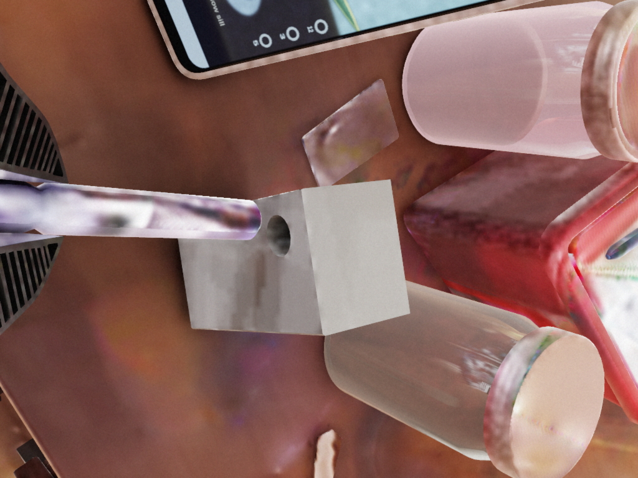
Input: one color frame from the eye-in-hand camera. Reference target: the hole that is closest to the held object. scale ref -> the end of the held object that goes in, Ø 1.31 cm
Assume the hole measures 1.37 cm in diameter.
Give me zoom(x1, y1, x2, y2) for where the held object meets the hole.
zoom(130, 80, 380, 330)
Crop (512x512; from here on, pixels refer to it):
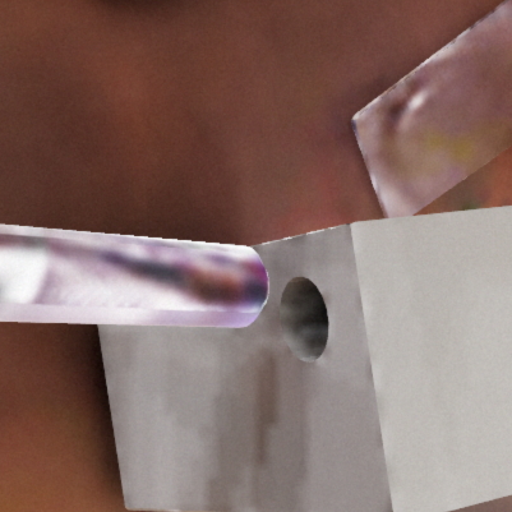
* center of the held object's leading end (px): (254, 287)
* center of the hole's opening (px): (303, 319)
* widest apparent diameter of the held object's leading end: 69 px
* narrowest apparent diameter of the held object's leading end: 40 px
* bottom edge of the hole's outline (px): (309, 362)
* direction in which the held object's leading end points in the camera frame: [0.76, 0.03, 0.65]
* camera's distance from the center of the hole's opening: 23.4 cm
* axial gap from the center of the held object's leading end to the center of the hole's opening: 5.4 mm
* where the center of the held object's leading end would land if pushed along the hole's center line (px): (283, 283)
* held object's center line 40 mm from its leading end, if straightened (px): (19, 318)
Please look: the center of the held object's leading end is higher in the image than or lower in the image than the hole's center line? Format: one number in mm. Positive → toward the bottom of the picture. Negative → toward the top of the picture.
-6.1
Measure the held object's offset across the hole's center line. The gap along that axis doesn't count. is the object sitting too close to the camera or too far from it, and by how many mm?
too far from the camera, 4.5 mm
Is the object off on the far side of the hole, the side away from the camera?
Yes
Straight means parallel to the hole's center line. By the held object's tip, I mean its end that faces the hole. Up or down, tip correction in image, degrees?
Up 9°
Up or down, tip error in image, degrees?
Down 9°
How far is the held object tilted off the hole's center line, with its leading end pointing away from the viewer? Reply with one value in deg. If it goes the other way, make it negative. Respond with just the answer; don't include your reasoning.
4
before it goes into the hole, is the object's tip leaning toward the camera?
no
